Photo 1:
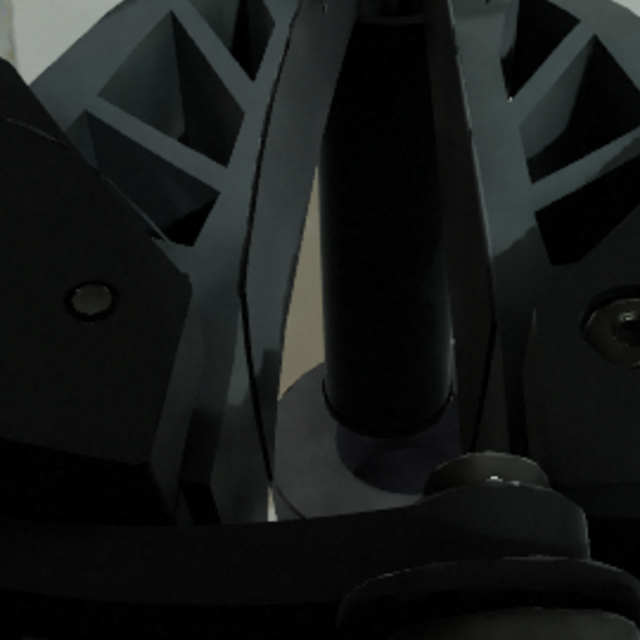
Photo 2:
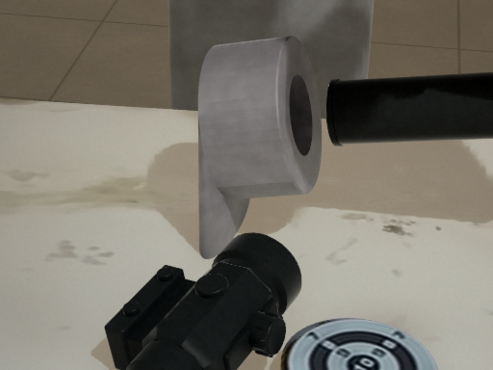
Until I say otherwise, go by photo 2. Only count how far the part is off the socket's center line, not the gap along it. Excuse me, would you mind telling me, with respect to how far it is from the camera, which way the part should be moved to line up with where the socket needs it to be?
Nearer the camera

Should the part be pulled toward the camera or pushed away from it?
pulled

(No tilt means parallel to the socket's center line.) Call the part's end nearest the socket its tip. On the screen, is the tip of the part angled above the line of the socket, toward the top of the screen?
Yes

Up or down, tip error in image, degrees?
Up 2.8°
